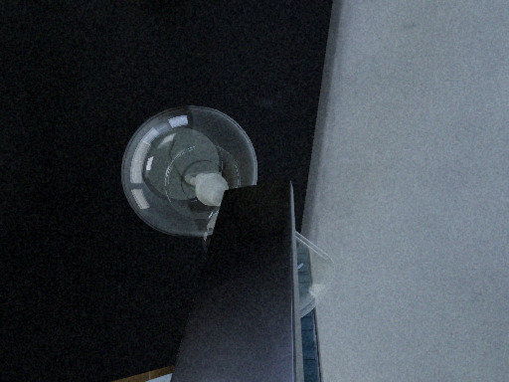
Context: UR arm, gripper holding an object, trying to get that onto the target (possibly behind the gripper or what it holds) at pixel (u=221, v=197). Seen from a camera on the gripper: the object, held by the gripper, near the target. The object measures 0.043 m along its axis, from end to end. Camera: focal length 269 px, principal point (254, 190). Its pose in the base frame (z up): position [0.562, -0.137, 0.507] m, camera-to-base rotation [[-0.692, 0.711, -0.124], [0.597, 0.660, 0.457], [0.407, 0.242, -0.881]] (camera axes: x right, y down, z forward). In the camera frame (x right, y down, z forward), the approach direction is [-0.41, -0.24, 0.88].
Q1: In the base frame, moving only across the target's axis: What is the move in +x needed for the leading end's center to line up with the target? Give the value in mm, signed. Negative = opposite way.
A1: -4
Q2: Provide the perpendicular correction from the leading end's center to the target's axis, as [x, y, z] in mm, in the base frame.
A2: [-3.5, -3.0, 0.0]
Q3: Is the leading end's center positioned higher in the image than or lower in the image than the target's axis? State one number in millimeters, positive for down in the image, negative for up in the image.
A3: 5
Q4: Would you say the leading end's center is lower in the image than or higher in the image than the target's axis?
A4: lower
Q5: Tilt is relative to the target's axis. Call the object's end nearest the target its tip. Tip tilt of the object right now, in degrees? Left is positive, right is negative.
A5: +12°
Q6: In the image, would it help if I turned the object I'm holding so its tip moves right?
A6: Yes
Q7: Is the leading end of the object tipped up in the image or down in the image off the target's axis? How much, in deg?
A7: 11° up
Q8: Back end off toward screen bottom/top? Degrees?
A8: Toward screen bottom, 11°
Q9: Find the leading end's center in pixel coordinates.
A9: (239, 226)
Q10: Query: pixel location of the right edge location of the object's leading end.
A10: (272, 215)
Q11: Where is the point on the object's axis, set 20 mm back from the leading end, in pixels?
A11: (269, 253)
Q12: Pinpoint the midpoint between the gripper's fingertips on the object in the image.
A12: (271, 231)
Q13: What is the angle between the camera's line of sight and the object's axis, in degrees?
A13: 47
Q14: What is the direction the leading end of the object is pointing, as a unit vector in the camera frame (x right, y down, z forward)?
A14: [-0.57, -0.40, 0.71]
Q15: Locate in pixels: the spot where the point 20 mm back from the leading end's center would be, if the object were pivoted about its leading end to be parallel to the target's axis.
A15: (260, 246)
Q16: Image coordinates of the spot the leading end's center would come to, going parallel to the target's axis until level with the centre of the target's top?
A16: (220, 206)
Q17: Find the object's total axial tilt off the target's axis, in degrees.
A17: 16
